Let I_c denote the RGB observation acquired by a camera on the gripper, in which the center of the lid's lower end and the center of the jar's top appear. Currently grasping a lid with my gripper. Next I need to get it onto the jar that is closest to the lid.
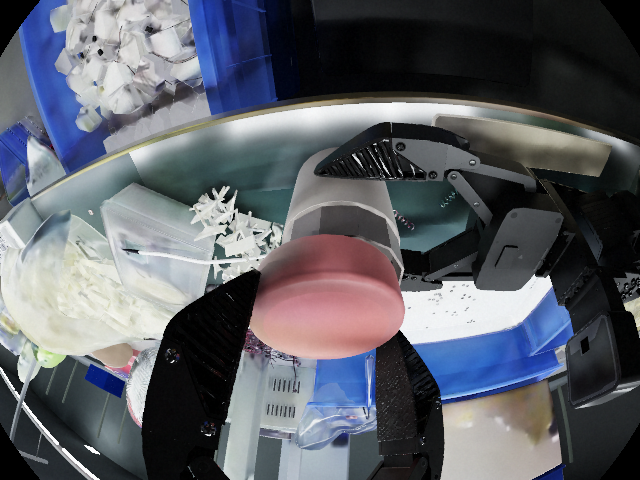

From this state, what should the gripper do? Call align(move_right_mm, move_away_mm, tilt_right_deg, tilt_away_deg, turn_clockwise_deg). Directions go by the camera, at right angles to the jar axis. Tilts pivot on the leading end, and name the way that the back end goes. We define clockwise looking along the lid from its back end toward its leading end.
align(8.4, -1.0, -4, 4, 0)
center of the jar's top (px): x=340, y=281
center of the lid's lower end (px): x=325, y=289
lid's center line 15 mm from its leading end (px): x=326, y=311
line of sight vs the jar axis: 52.9°
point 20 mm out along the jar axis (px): x=340, y=311
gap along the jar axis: 5.4 mm
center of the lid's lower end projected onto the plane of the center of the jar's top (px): x=325, y=281
